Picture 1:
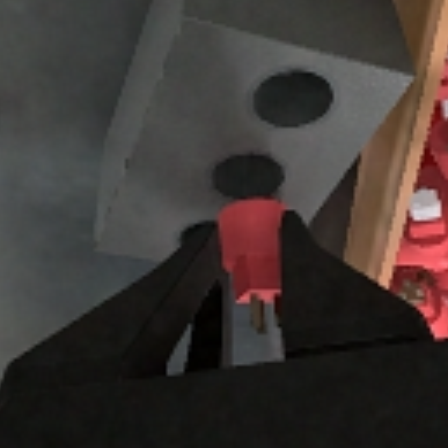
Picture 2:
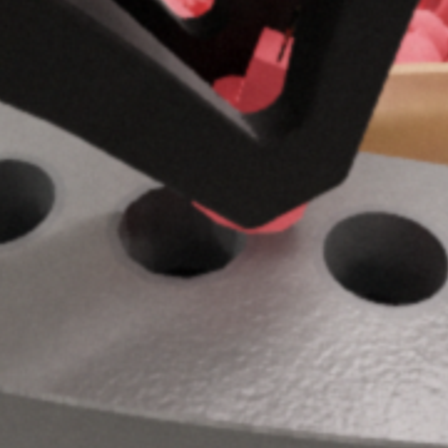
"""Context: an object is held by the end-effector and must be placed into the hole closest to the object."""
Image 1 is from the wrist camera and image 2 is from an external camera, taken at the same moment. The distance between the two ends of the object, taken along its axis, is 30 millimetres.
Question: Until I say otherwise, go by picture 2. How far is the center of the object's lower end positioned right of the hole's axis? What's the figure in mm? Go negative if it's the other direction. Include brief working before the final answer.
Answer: Leading end at x=241, y=194, hole at x=183, y=227
Gap along the axis ≈ 4.1 mm
Pushed straight in, it lands at x=239, y=216
Its miss has a component of 55.5 px right
Scale that way ≈ 7.23 px/mm
Offset = 55.5 / 7.23 = 7.7 mm
Answer: +7.7

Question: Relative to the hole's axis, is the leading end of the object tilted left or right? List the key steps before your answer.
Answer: Leading end at x=241, y=194
10 mm back along its center line: x=264, y=133
If it were straight, that would be at x=245, y=134
The difference has a component of 19.4 px right
At about 7.83 px/mm, that's 19.4 / 7.83 = 2.5 mm
Its back end leans asin(2.5 / 10) = 14° that way, so its leading end points left
Answer: Left

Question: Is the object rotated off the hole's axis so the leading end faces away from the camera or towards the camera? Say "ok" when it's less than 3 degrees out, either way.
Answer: Towards

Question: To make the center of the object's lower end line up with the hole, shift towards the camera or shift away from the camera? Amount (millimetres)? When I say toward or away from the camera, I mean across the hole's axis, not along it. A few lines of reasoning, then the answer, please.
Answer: Picture 2: leading end at x=241, y=194, hole at x=183, y=227
Picture 1: leading end at x=252, y=210, hole at x=247, y=177
Let g be the gap along the axis, d the offset away from picture 2's camera, and s the offset to the right in picture 2
s ≈ 7.7 mm
In picture 2 it looks 4.4 mm out along the axis: 0.71 g + 0.7 d - 0.04 s = 4.4
In picture 1 it looks 0.6 mm across the axis (right is positive): 0.97 d - 0.23 s = 0.6
Solving: g = 4.2 mm, d = 2.4 mm
Answer: Towards, 2.4 mm
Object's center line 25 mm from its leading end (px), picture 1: x=263, y=310
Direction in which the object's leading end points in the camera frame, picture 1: [-0.10, -0.88, 0.46]
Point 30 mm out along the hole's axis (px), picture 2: x=188, y=30
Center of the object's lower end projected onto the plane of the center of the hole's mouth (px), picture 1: x=251, y=197
